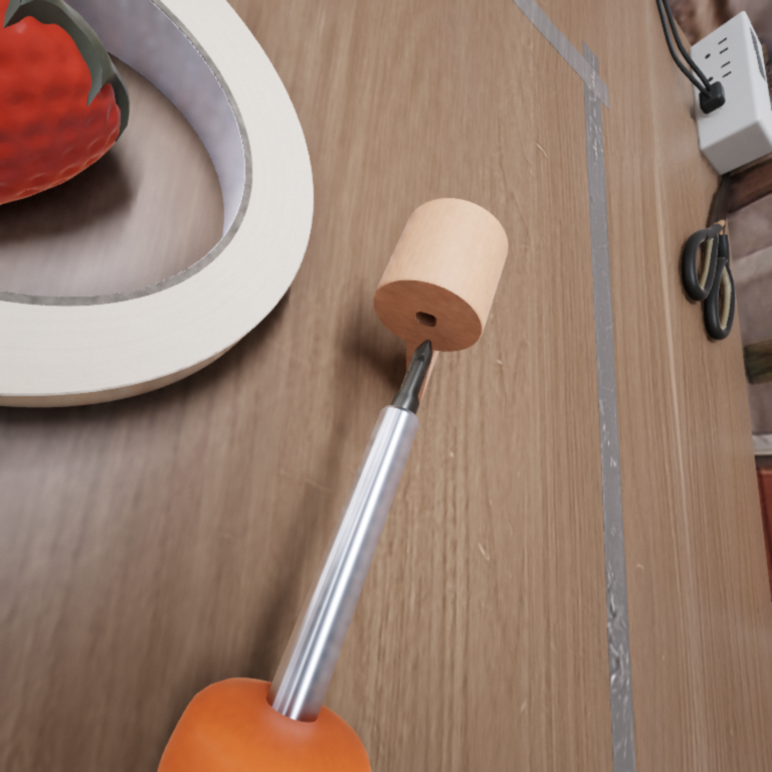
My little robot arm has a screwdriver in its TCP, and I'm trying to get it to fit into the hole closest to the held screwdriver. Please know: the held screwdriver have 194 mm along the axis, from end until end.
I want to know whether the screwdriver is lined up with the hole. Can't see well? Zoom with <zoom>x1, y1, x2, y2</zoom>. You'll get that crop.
<zoom>320, 270, 510, 460</zoom>
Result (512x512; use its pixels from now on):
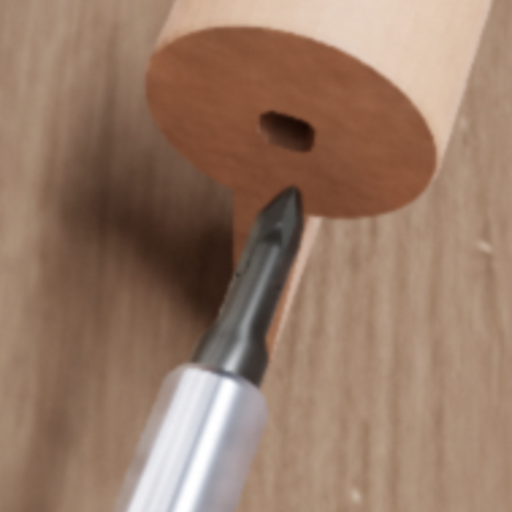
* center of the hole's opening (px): (286, 132)
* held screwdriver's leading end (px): (293, 189)
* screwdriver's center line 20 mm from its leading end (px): (214, 398)
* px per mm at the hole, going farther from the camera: 6.2
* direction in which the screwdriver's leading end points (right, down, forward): [0.35, -0.84, 0.41]
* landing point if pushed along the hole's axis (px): (318, 122)
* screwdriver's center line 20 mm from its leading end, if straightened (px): (214, 401)
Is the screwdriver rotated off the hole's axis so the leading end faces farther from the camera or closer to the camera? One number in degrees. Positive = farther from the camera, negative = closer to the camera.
2.1
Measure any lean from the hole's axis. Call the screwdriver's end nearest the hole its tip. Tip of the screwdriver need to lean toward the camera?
Yes
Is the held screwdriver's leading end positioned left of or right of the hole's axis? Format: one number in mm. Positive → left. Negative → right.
-2
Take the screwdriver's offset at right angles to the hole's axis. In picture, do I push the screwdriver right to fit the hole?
No
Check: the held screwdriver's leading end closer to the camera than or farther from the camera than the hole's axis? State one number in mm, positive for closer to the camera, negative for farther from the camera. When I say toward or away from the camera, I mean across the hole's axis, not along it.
3
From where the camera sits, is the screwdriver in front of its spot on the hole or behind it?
in front
